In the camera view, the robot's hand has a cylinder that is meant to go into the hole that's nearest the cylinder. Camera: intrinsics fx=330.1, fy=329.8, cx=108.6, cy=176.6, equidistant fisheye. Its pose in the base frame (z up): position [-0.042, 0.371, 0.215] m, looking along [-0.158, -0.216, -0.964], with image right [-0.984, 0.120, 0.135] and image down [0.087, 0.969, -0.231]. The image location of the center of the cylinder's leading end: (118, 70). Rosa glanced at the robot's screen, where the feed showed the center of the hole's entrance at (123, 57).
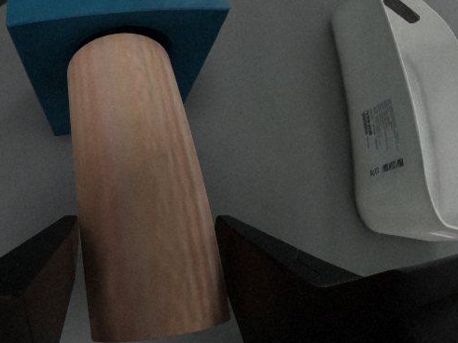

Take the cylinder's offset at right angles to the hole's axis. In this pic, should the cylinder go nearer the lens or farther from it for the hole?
Farther

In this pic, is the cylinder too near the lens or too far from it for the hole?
Too near

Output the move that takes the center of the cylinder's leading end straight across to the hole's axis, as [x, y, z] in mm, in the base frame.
[-3.3, 0.0, -1.7]

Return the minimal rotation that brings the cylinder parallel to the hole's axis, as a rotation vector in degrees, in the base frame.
[-11, 0, 1]

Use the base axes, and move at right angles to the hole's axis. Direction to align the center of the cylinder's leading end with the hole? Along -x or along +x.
-x

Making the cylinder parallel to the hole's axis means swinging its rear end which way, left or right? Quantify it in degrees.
left, 1°

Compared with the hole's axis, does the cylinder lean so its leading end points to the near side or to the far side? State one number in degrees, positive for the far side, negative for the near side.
11

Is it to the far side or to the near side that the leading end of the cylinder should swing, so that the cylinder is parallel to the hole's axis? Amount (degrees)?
near side, 11°
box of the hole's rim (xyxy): [71, 25, 173, 82]
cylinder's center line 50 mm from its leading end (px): (138, 179)
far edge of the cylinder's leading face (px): (124, 100)
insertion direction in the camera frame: [-0.12, -0.97, 0.22]
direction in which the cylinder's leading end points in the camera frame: [-0.12, -0.91, 0.40]
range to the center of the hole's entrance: 14.8 cm
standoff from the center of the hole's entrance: 8 mm
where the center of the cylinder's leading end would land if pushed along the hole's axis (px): (116, 55)
